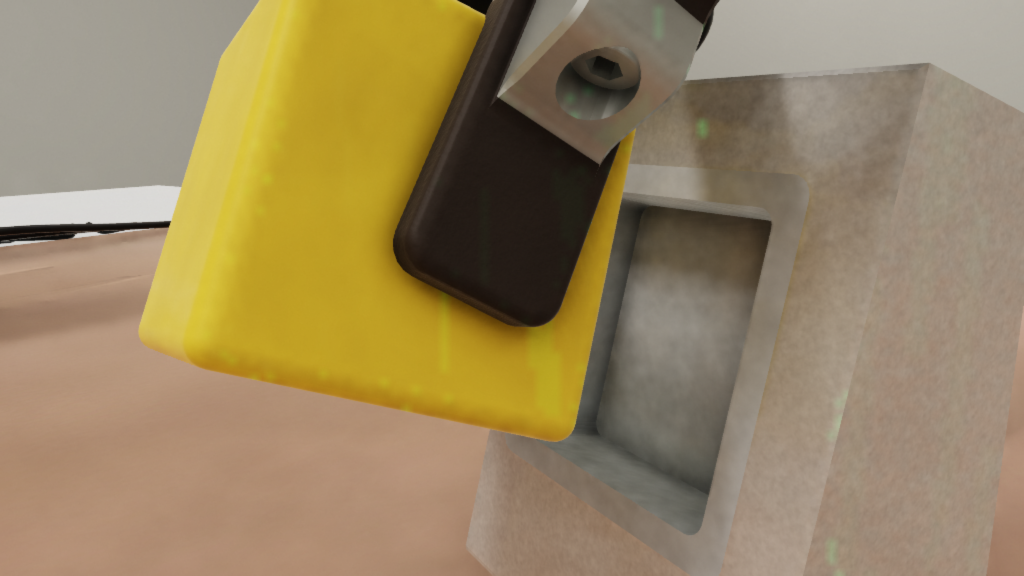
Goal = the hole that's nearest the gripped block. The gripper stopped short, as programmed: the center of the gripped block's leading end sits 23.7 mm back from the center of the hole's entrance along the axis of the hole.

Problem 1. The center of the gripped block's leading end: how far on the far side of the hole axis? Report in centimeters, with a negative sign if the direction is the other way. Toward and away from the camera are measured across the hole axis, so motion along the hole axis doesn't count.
0.1

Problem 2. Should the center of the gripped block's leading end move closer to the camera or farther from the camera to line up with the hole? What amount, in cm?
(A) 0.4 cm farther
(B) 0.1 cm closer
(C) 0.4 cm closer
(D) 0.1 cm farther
B

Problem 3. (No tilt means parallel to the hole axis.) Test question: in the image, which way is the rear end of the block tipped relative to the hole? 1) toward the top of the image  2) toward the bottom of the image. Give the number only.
1

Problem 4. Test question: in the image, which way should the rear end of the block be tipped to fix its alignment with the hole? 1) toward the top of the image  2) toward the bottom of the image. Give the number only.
2

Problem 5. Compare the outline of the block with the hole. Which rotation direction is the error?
Counterclockwise

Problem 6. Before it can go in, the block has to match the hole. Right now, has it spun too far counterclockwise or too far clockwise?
counterclockwise

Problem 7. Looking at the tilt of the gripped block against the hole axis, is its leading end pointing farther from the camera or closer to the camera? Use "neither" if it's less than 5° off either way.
neither

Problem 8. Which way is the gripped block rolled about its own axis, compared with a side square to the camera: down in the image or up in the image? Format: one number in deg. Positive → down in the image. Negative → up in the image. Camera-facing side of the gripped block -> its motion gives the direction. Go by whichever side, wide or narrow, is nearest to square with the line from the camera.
-12
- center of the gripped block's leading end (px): [519, 272]
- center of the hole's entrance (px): [625, 338]
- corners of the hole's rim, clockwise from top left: [571, 186], [775, 209], [697, 542], [520, 429]
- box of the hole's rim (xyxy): [520, 186, 775, 542]
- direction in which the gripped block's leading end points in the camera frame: [0.83, 0.27, 0.50]
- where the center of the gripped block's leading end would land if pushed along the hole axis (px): [627, 290]
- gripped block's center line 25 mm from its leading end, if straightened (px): [379, 248]
